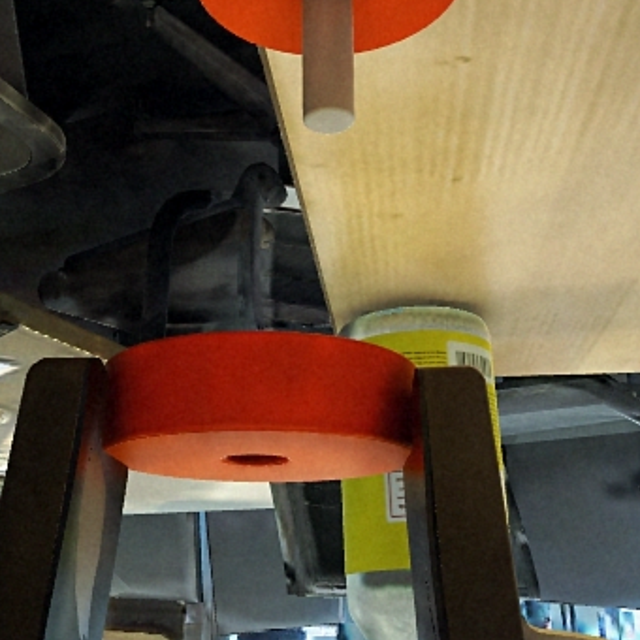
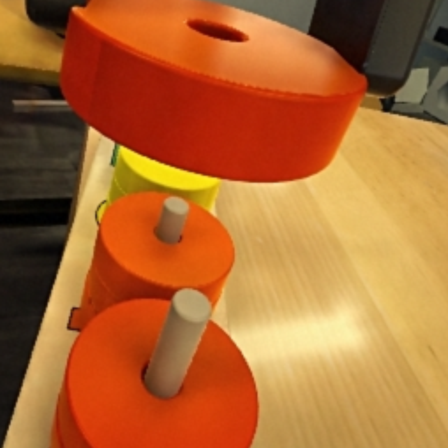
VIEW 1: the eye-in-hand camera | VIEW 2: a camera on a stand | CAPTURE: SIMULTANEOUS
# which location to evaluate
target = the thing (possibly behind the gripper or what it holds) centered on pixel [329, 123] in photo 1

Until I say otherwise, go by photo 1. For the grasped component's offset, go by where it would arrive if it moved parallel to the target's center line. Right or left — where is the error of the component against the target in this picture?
Left
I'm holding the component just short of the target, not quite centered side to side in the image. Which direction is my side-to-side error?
Leftward.
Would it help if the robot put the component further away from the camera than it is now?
Yes
